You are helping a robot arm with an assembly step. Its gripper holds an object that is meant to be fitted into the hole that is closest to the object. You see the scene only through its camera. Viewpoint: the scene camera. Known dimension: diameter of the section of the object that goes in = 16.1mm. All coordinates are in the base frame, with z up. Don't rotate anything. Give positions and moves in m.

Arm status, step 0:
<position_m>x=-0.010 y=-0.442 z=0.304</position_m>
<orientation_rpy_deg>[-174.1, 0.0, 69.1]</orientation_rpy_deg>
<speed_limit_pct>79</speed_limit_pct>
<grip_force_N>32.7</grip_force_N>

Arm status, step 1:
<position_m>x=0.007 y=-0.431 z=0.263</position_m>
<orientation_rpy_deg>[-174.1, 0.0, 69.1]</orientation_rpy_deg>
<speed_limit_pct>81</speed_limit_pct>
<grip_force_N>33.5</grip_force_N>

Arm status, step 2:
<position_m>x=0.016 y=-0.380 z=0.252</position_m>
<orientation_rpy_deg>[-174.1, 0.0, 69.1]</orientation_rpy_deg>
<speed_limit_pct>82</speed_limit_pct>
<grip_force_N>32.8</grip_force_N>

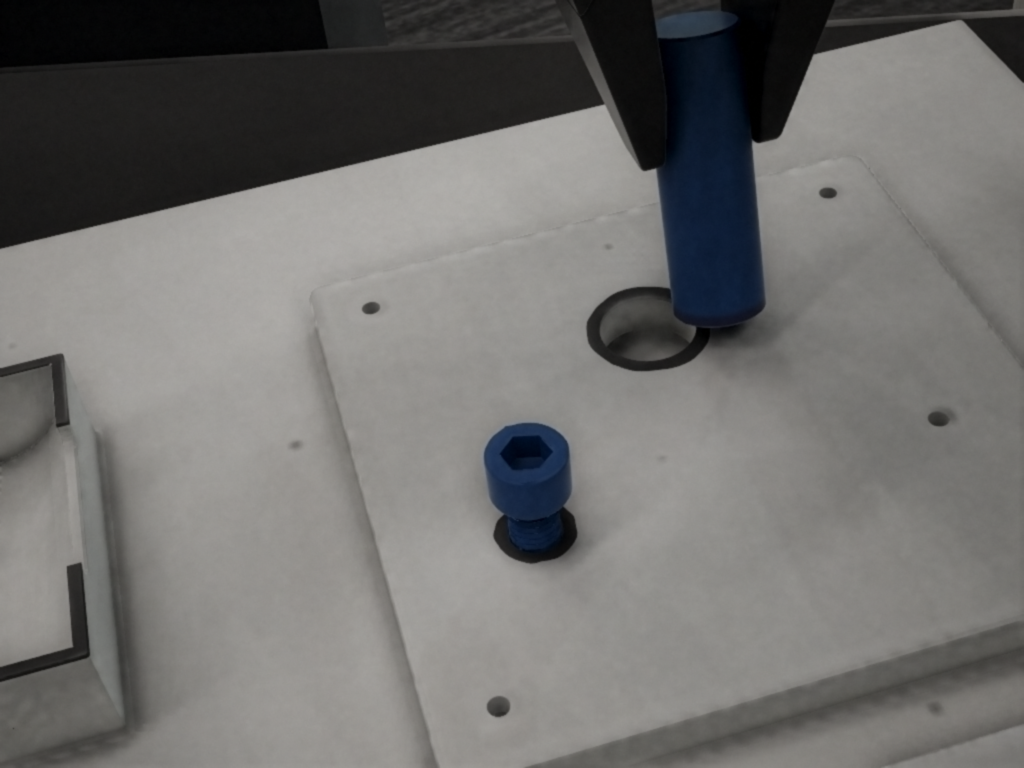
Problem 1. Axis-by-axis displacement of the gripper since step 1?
x=0.009 y=0.051 z=-0.011
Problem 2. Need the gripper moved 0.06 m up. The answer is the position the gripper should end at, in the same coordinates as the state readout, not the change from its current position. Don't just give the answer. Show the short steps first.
Now at x=0.016 y=-0.380 z=0.252
Move by x=0.000 y=0.000 z=0.060
x: 0.016 + 0.000 = 0.016
y: -0.380 + 0.000 = -0.380
z: 0.252 + 0.060 = 0.312
Final answer: x=0.016 y=-0.380 z=0.312
